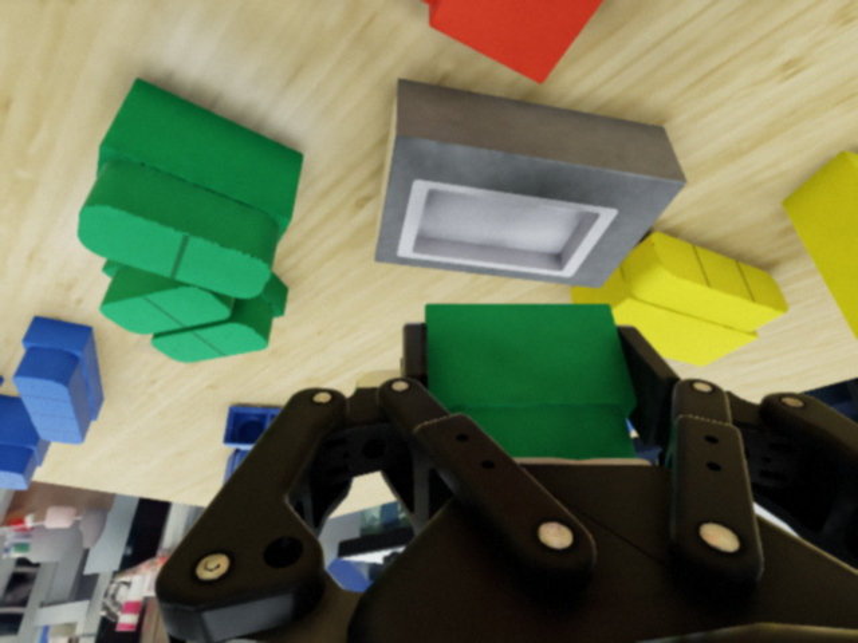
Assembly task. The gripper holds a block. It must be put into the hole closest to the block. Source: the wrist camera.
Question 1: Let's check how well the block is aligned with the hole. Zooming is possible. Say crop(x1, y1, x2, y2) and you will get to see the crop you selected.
crop(280, 120, 760, 600)
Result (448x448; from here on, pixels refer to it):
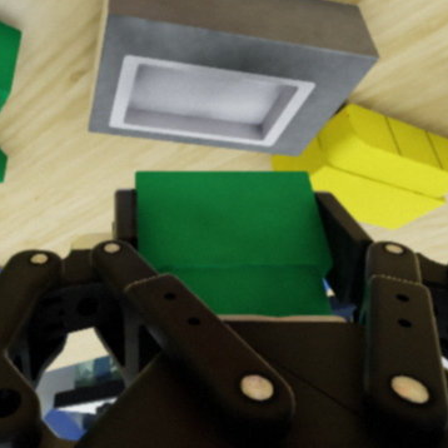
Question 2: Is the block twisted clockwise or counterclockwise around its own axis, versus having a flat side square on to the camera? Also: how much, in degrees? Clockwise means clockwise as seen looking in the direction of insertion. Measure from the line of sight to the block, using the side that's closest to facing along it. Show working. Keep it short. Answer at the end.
Across its leading end, its midline runs from (134, 195) to (296, 195)
Square to the camera, that would run from (136, 206) to (299, 185)
So it's rolled about 13° clockwise
So: 13 degrees clockwise
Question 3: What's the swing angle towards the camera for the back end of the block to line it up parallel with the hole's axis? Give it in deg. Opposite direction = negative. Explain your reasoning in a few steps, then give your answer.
If it were straight, the block would be seen about 59° from end-on
It's seen about 55° from end-on
Its back end leans 59 - 55 = 4° closer to the camera, so its leading end points farther from the camera
So: -4
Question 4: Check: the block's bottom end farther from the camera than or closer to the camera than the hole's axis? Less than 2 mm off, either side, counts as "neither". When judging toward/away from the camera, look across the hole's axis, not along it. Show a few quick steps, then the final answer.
Leading end at (215, 195), hole at (207, 106)
Gap along the axis ≈ 43.7 mm
Pushed straight in, it lands at (205, 111)
Its miss has a component of 4.8 px farther from the camera
Scale that way ≈ 1.55 px/mm
Offset = 4.8 / 1.55 = 3.1 mm
So: farther
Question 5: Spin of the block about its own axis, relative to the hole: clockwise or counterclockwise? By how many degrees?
10 degrees counterclockwise
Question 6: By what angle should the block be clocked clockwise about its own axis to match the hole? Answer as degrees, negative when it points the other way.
10
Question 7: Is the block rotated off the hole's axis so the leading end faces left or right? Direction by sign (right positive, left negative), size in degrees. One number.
-1
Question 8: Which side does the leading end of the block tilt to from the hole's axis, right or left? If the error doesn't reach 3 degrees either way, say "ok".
ok
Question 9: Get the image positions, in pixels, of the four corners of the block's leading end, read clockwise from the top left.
(135, 170), (308, 170), (285, 217), (134, 217)
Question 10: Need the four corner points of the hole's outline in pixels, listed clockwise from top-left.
(138, 63), (300, 86), (263, 141), (122, 123)
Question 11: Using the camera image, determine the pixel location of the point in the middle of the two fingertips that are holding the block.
(219, 210)
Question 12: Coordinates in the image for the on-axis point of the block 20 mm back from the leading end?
(221, 240)
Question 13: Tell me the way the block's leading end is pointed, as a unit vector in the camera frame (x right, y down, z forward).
[-0.01, -0.80, 0.60]
